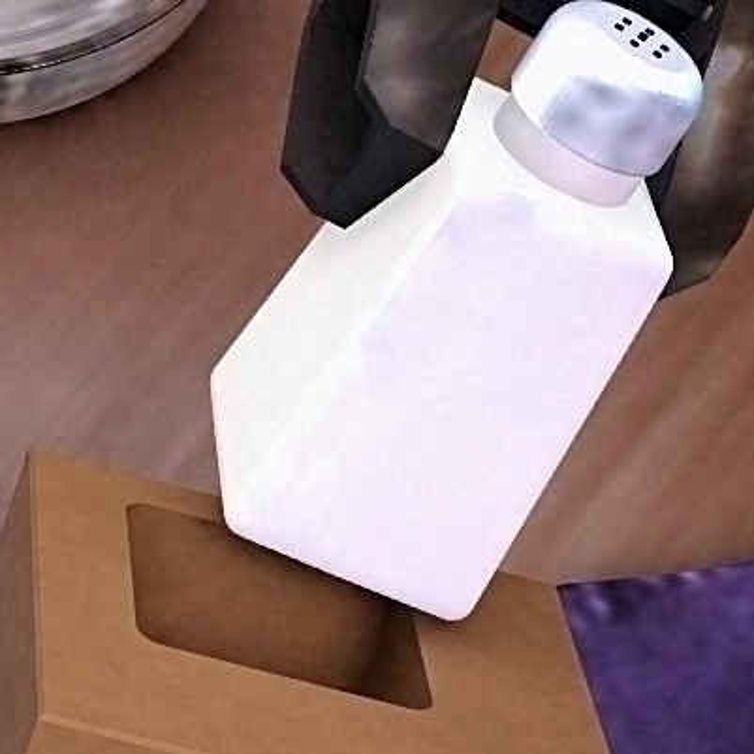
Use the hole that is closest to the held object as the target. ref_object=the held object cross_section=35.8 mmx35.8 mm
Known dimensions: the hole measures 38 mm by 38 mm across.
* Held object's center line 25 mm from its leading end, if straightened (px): (393, 335)
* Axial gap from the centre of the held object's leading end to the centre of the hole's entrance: 6 mm
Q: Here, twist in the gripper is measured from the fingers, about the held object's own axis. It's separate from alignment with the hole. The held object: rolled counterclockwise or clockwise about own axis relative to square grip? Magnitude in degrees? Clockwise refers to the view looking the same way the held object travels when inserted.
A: 6.6 degrees counterclockwise
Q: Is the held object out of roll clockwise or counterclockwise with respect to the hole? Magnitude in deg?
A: 3.6 degrees counterclockwise
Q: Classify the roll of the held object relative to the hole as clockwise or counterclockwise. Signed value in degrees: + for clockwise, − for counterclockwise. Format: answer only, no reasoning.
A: -3.6
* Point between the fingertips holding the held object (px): (495, 258)
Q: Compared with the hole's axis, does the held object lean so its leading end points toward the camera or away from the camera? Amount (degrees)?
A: 5.7 degrees away
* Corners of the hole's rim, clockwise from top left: (124, 497), (401, 570), (436, 715), (137, 638)
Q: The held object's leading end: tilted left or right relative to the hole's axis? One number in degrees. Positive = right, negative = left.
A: -11.6
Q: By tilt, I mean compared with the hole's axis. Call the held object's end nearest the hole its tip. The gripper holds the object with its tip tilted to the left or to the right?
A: The tip is tilted to the left.
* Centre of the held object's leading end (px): (329, 505)
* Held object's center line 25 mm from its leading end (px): (427, 359)
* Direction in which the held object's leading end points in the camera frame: [-0.45, 0.73, 0.52]
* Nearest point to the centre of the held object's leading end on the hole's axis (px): (291, 561)
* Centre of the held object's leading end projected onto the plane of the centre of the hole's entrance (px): (314, 545)
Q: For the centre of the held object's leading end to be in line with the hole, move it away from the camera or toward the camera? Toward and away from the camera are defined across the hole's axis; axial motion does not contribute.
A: Toward
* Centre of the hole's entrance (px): (275, 603)
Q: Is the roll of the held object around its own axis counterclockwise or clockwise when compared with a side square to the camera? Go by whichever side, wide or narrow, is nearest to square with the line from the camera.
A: Counterclockwise
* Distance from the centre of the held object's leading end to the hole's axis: 21 mm
